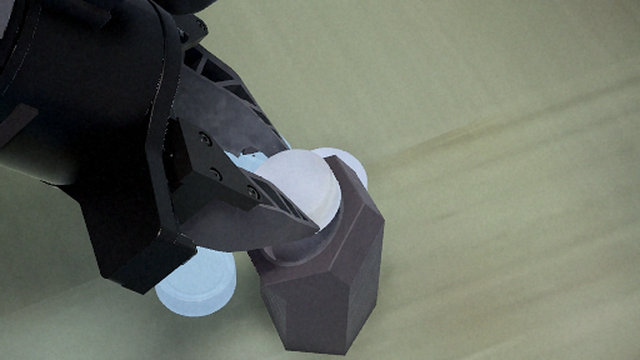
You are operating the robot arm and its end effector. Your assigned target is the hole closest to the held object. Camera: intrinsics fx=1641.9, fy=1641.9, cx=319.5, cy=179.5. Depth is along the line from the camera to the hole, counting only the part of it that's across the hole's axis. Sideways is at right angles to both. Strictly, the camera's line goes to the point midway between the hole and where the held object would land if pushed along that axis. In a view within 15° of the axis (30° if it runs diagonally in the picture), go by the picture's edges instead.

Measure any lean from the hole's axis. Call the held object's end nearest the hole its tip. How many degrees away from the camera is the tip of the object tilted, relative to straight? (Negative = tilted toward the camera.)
7°

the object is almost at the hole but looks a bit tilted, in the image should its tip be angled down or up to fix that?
its tip should be angled up.

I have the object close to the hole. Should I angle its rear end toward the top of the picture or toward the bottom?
Bottom

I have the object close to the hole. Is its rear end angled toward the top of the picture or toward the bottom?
Top

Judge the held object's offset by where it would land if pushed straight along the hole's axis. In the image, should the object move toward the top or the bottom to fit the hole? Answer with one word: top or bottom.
bottom
